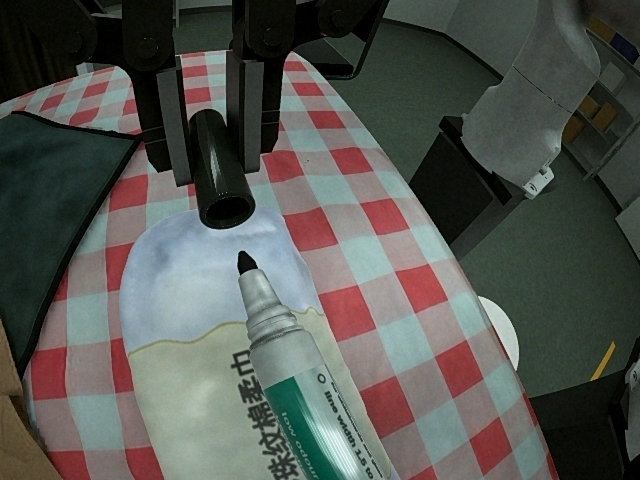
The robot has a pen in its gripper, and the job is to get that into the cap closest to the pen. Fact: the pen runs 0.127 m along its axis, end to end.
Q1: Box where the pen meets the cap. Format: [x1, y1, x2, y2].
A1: [110, 120, 310, 320]
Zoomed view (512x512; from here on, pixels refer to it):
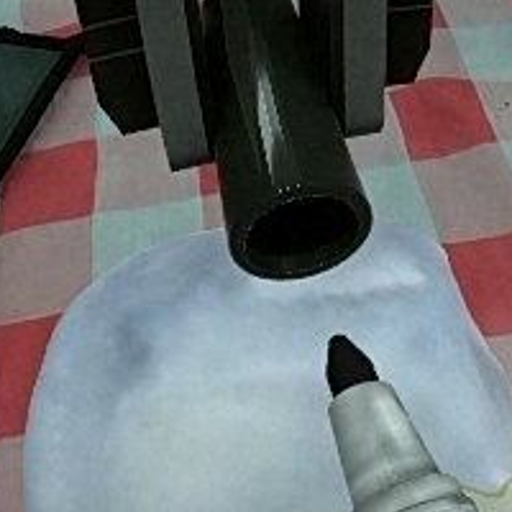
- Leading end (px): (336, 338)
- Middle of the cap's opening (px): (302, 236)
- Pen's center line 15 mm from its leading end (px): (386, 464)
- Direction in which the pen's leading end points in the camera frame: [-0.43, -0.79, 0.43]
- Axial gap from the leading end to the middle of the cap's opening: 12 mm
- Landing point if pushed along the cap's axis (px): (311, 252)
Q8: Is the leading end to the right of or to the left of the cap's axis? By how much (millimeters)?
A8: 0 mm
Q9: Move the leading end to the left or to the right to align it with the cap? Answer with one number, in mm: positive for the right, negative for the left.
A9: 0
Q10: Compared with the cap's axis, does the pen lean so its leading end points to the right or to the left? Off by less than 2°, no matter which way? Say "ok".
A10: Left
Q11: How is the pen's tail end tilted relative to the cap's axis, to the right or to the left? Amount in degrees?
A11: Right, 3°
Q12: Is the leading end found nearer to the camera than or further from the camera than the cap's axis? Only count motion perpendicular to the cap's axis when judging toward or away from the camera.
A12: Further
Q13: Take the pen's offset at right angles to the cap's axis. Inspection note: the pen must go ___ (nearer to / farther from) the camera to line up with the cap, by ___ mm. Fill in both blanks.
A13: Nearer to, 3 mm
